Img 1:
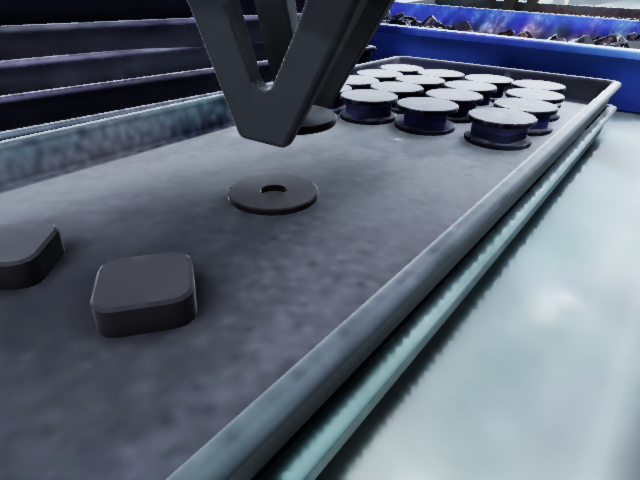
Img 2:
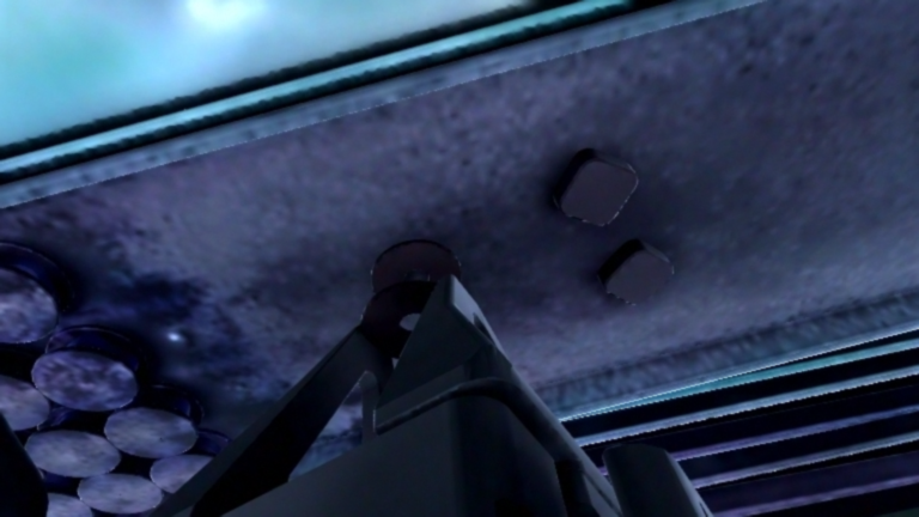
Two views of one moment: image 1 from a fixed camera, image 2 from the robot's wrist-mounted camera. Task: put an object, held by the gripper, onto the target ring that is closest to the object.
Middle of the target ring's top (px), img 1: (273, 189)
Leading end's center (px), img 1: (287, 121)
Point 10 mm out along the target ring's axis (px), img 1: (272, 160)
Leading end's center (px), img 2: (413, 319)
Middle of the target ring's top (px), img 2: (416, 280)
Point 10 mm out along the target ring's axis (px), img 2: (419, 300)
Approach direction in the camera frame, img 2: [-0.14, -0.61, 0.78]
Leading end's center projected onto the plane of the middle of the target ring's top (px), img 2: (408, 268)
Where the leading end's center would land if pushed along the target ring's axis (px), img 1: (288, 192)
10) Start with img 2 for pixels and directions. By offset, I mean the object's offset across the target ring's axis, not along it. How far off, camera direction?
5 mm too close to the camera.
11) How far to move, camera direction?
5 mm away from the camera.
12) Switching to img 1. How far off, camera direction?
3 mm too close to the camera.
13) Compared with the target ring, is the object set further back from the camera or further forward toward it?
Further forward
